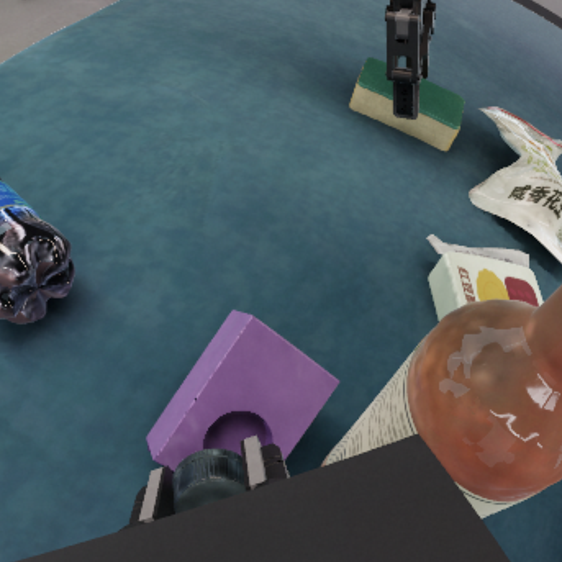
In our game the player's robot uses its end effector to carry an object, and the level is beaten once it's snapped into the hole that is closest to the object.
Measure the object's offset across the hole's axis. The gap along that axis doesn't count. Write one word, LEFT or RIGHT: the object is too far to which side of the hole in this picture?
LEFT
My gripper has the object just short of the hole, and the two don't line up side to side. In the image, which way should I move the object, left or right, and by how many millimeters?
Right, 17.1 mm
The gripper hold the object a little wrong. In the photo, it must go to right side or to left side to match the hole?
Right side
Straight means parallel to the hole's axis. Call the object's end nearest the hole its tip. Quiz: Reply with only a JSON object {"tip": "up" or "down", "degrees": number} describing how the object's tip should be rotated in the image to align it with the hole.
{"tip": "down", "degrees": 21}
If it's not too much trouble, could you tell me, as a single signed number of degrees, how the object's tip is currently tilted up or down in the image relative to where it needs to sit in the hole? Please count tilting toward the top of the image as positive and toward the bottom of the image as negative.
+21°
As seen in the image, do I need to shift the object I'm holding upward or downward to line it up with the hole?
upward
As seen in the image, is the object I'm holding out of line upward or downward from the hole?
downward
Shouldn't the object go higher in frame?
Yes
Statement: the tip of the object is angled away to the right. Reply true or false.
true
